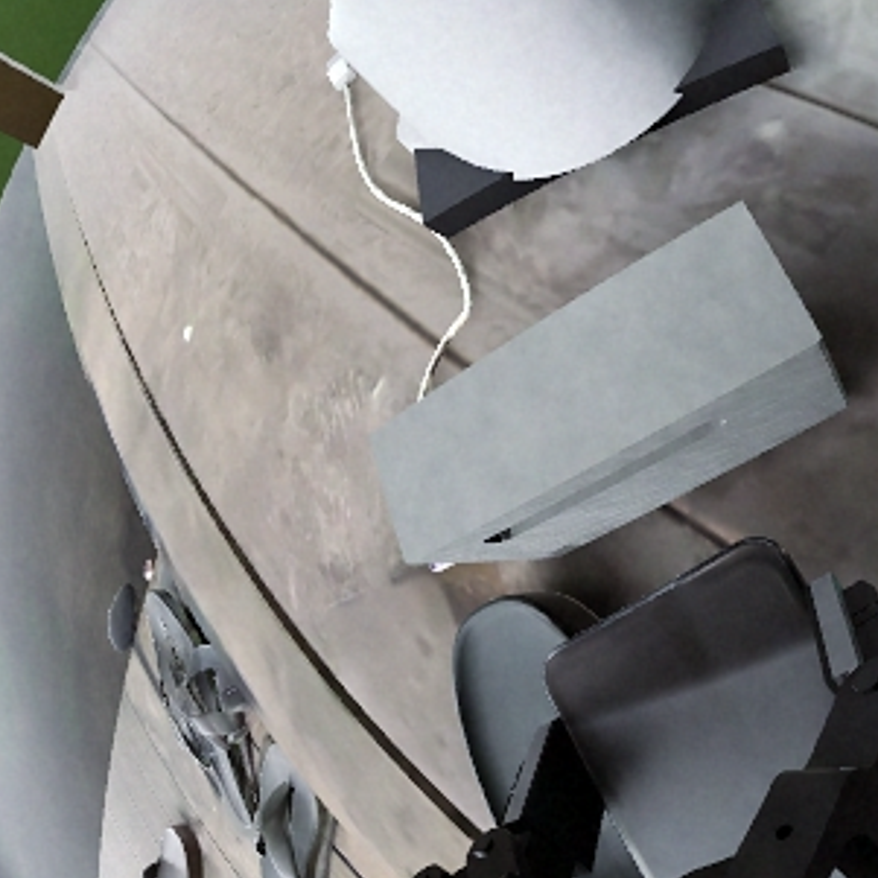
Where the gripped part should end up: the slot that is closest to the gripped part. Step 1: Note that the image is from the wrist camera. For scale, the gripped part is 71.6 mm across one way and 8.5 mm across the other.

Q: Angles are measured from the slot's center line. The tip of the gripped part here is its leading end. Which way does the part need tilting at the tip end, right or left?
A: Right
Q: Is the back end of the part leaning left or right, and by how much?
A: Right, 3°
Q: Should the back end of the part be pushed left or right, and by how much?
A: Left, 3°
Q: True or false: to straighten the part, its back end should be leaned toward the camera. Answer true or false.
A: false
